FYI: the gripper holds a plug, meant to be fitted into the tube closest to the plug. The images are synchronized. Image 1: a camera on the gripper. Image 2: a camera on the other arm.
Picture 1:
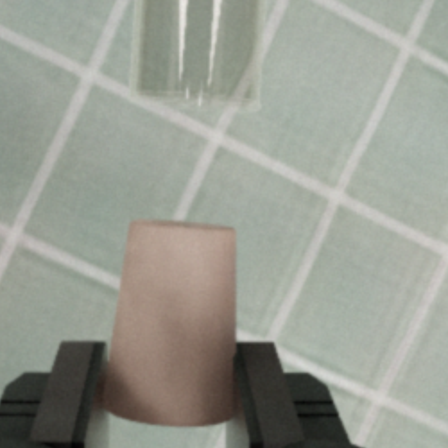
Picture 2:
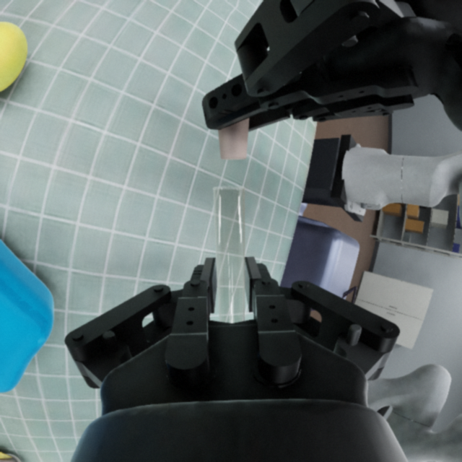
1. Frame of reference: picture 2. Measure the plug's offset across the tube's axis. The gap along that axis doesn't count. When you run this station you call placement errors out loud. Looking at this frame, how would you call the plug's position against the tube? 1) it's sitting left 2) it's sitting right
2
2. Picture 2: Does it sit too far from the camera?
No.
